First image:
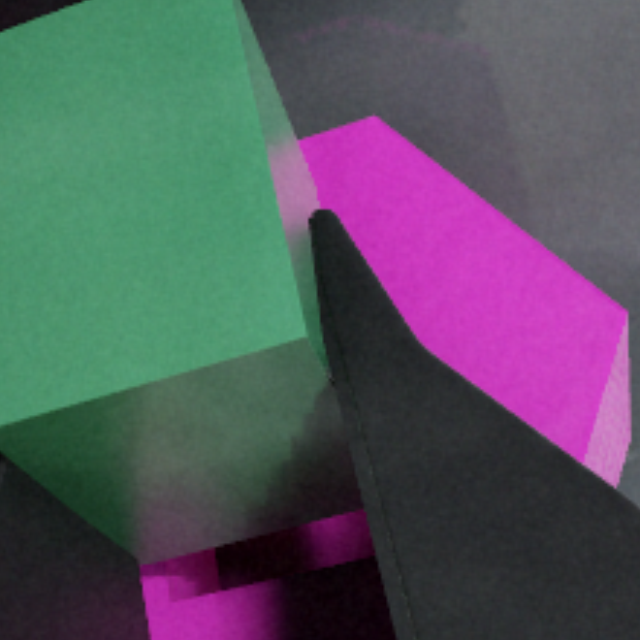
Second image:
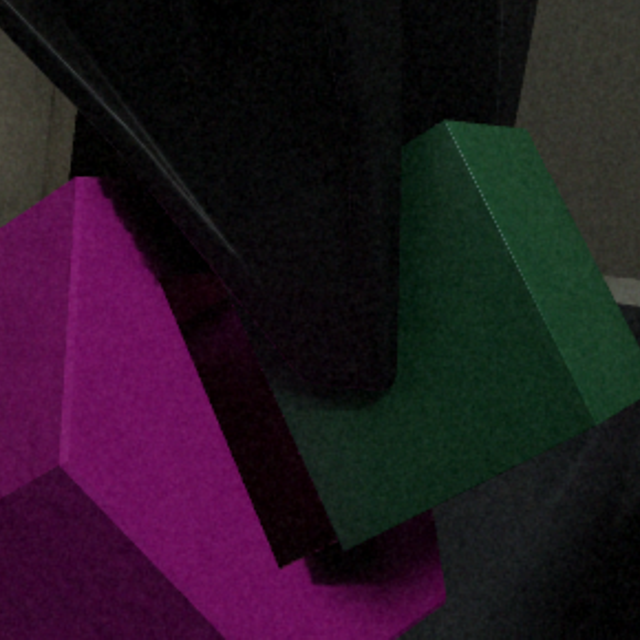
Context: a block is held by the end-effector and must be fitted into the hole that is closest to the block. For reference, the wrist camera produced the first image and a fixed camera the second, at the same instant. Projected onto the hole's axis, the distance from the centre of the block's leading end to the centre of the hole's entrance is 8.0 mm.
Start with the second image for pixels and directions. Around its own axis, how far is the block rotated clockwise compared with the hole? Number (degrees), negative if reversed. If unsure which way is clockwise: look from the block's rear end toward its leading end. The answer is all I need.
-1
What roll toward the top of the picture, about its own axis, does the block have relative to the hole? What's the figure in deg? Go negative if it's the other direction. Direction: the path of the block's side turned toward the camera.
-1
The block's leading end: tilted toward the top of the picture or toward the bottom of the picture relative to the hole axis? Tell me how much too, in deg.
0 degrees
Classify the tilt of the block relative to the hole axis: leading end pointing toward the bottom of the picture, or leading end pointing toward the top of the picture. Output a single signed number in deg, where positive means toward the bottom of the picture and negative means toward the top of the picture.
0
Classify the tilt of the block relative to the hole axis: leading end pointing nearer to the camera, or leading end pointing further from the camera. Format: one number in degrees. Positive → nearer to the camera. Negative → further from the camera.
0
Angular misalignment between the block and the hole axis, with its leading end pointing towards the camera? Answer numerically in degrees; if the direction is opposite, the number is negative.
0
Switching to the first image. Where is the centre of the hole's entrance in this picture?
(261, 407)
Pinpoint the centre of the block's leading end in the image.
(231, 366)
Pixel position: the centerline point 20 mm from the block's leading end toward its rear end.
(170, 274)
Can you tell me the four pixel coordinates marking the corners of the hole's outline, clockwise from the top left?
(129, 292), (345, 227), (419, 545), (170, 603)
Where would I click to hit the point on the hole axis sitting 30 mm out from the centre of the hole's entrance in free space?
(172, 275)
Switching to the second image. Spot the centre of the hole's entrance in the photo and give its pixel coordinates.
(277, 402)
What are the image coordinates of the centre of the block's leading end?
(332, 387)
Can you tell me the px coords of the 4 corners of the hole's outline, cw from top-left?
(157, 277), (276, 266), (386, 515), (279, 570)
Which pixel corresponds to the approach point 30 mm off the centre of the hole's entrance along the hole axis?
(458, 303)
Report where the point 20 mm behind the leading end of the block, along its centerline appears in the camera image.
(453, 319)
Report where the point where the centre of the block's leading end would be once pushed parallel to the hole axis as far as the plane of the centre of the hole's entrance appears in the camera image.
(285, 412)
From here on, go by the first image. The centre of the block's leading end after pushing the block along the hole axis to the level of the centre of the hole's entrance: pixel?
(252, 397)
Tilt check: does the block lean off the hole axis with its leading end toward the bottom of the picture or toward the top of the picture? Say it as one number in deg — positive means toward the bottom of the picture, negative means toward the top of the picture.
0
